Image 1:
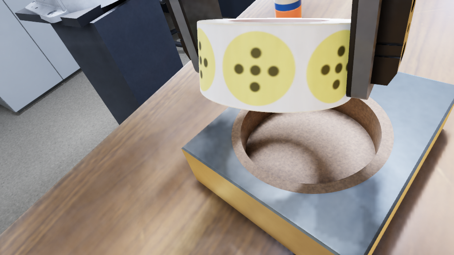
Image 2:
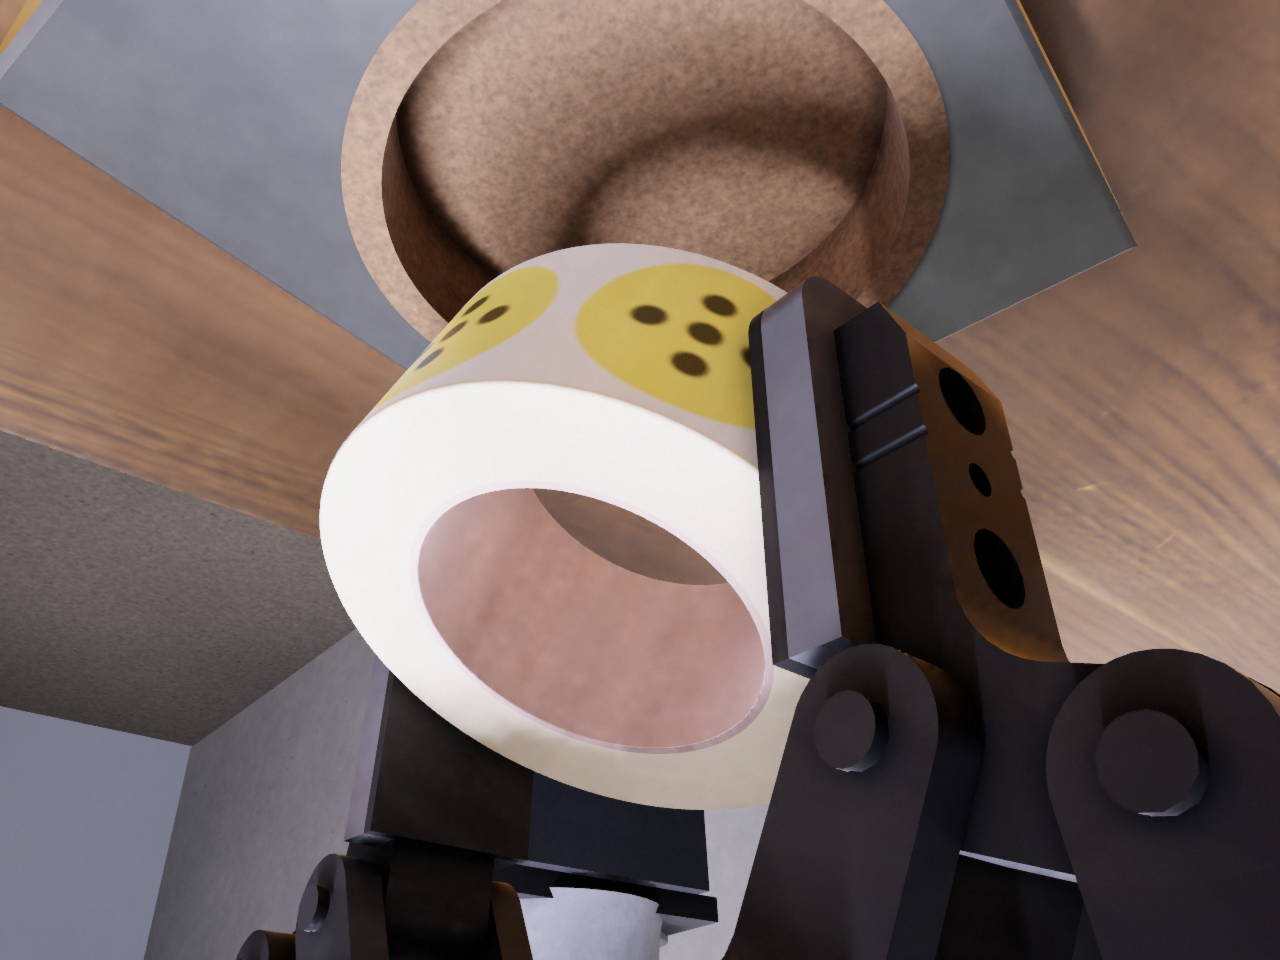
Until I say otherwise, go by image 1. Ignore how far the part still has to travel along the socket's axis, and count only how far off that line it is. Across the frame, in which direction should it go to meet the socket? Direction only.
right
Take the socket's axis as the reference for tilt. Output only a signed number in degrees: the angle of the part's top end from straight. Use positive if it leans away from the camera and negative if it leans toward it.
23
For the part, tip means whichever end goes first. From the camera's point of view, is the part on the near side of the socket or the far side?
The near side.
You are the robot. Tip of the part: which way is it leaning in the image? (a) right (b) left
b
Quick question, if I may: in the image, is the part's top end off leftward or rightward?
It is off 8° rightward.
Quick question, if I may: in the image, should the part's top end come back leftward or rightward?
It should come back 8° leftward.
